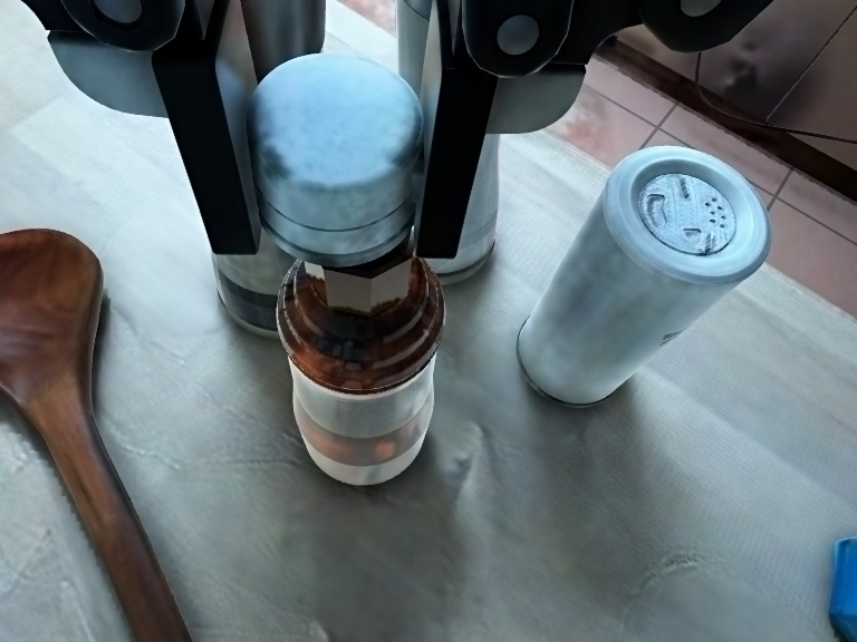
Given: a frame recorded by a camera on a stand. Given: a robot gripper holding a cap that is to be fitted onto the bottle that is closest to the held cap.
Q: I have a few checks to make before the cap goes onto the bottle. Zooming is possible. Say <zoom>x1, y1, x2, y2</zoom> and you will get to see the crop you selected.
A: <zoom>140, 40, 470, 370</zoom>
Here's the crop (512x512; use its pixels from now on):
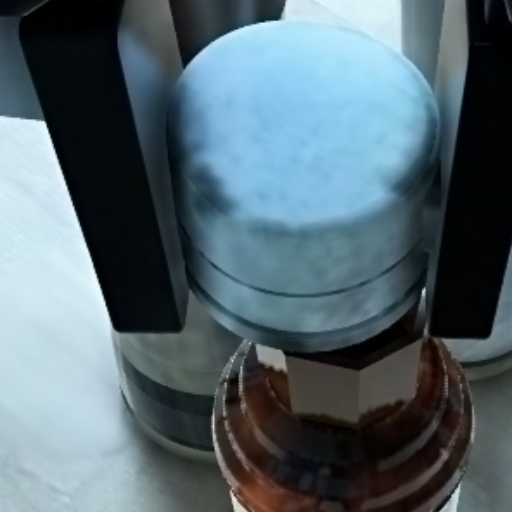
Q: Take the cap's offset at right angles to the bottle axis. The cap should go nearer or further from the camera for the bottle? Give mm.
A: Further, 1 mm.
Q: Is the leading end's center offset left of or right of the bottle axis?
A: Left
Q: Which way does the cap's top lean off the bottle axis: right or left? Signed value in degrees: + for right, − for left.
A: 1
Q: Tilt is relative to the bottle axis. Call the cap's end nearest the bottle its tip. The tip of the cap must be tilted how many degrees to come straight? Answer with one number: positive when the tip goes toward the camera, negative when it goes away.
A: +2°
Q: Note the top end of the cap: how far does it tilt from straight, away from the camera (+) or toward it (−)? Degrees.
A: -2°
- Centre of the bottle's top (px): x=343, y=289
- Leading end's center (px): x=309, y=243
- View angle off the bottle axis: 35°
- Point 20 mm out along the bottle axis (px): x=342, y=183
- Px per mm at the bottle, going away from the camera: 6.4
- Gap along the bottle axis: 0.011 m
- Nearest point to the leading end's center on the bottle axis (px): x=342, y=235
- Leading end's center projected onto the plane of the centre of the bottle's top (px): x=312, y=297
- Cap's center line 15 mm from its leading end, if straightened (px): x=303, y=151
